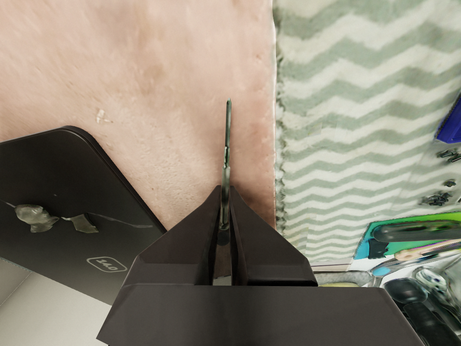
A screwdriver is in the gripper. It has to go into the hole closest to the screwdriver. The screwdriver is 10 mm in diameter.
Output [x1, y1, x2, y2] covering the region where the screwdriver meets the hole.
[170, 190, 270, 290]
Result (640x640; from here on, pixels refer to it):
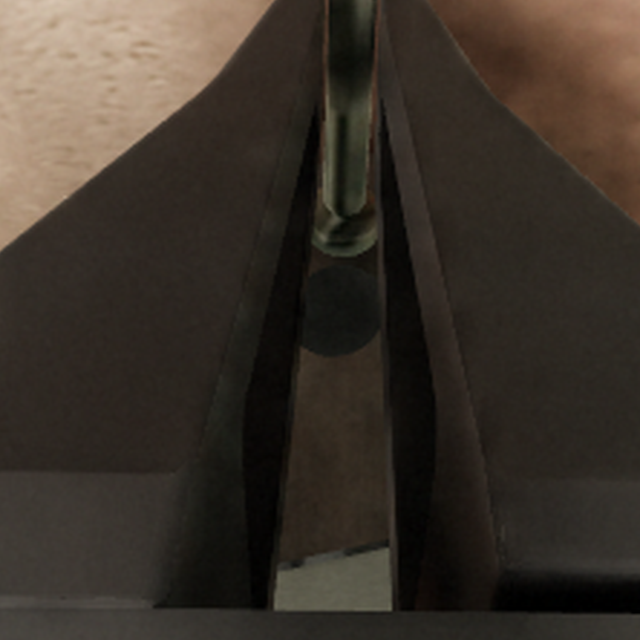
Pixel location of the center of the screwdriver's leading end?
(343, 230)
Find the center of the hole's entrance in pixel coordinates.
(336, 309)
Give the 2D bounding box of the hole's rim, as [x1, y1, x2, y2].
[287, 264, 385, 357]
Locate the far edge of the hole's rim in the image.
(328, 266)
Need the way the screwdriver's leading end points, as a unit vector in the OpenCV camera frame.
[-0.05, 0.86, 0.52]
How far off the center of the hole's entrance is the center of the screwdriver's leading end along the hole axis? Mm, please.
2 mm
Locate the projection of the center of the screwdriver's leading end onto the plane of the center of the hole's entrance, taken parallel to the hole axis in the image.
(345, 240)
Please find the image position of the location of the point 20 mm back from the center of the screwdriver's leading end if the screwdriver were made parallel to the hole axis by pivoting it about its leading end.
(323, 135)
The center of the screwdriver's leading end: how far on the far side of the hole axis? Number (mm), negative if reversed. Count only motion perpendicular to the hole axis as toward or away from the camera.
10
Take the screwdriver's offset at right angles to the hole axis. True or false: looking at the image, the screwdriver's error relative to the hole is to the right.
True
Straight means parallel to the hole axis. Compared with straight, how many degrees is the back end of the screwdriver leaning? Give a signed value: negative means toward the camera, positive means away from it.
+3.5°
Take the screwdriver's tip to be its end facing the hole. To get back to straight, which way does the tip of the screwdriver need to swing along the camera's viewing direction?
Away from the camera
